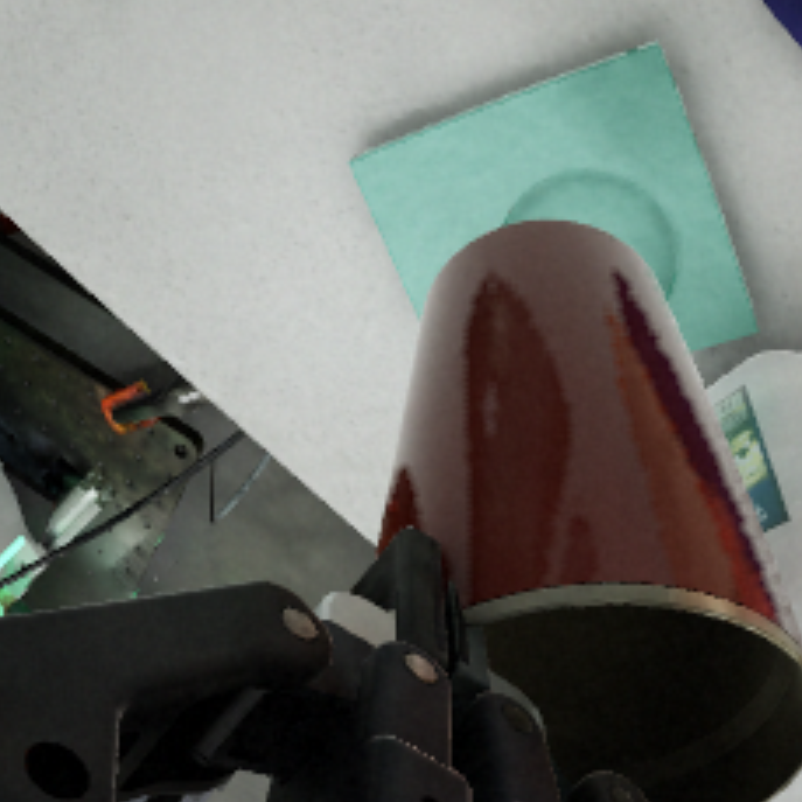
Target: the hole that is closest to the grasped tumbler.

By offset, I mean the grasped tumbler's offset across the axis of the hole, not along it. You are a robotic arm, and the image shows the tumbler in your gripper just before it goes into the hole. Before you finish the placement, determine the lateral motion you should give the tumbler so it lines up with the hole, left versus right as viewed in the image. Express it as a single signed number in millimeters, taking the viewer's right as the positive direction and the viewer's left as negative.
+7 mm
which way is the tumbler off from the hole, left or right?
left
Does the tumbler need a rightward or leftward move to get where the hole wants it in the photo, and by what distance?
Rightward, 7 mm
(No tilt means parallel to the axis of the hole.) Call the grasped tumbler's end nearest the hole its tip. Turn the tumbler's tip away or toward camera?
away
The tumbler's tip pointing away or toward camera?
toward
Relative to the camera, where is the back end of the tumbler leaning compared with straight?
Away from the camera
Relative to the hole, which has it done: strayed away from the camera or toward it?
toward
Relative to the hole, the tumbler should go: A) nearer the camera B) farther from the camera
B
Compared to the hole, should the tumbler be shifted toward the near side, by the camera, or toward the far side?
Toward the far side, 20 mm.
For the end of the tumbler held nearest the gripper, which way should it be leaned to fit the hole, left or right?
left
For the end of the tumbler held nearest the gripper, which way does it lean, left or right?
right
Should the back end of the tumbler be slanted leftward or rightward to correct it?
It should be slanted leftward.
